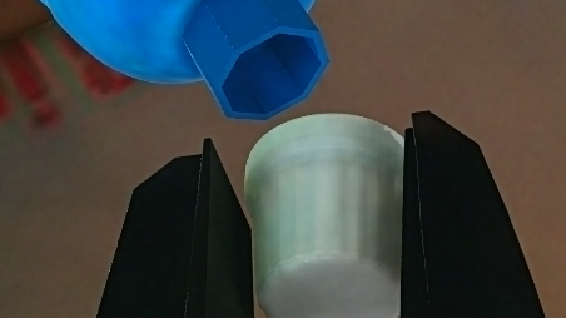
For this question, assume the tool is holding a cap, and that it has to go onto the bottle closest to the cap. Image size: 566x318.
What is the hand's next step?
Swing the cap's rear end 24 degrees right and 14 degrees away from the camera, pivoting on its leading end. Then slide it straight on.

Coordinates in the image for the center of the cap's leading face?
(332, 170)

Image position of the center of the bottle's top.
(272, 74)

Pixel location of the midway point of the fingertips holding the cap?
(323, 197)

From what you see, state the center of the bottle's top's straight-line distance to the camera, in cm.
17.5 cm

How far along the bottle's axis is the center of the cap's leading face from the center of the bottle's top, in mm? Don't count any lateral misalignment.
21.5 mm

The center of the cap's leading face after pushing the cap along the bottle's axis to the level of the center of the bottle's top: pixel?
(271, 75)

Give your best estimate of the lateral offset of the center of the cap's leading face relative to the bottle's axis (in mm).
0.2 mm
